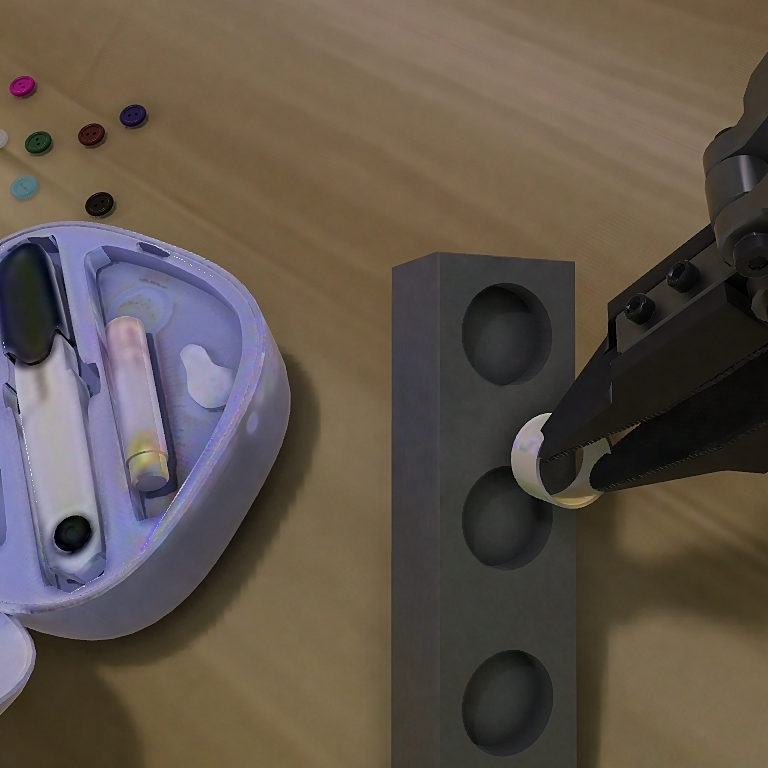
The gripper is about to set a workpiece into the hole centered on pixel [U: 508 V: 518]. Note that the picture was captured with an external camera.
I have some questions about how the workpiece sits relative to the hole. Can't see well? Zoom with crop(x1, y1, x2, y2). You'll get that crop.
crop(330, 280, 740, 690)
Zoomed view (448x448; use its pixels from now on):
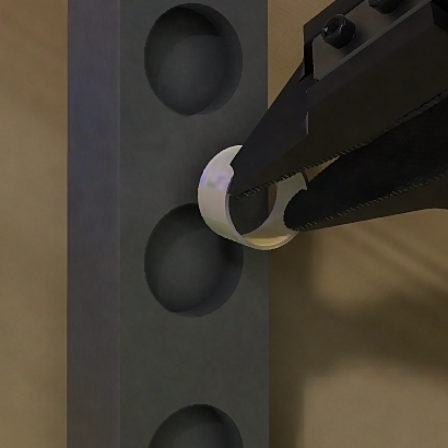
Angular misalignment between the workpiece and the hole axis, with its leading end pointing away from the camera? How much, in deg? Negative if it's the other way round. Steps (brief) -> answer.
If it were straight, the workpiece would be seen about 33° from end-on
It's seen about 32° from end-on
Its tail end leans 33 - 32 = 1° nearer to the camera, so its leading end points further from the camera
Answer: 1
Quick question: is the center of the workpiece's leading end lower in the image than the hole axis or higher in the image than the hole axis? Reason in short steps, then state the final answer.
Leading end at [239, 192], hole at [194, 260]
Gap along the axis ≈ 5.0 mm
Pushed straight in, it lands at [226, 191]
Its miss has a component of 73.2 px toward the top of the picture
Scale that way ≈ 4.79 px/mm
Offset = 73.2 / 4.79 = 15.3 mm
Answer: Higher
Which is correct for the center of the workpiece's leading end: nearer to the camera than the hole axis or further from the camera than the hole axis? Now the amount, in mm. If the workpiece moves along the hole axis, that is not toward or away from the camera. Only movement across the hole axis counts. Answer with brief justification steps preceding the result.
Leading end at [239, 192], hole at [194, 260]
Gap along the axis ≈ 5.0 mm
Pushed straight in, it lands at [226, 191]
Its miss has a component of 21.6 px further from the camera
Scale that way ≈ 4.12 px/mm
Offset = 21.6 / 4.12 = 5.2 mm
Answer: Further, 5.2 mm
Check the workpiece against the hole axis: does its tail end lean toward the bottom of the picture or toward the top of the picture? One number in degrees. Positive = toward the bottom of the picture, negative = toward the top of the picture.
6
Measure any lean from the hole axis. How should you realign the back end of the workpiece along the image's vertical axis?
Tilt it up
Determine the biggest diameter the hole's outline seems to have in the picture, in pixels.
115 px
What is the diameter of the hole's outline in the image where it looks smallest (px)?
98 px
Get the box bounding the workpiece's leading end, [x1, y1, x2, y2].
[198, 145, 280, 239]
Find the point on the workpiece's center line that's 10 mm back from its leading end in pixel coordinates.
[266, 199]
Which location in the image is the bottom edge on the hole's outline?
[186, 317]
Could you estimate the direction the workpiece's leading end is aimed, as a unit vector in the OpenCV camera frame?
[-0.35, -0.08, 0.93]
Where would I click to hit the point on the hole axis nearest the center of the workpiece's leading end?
[207, 262]
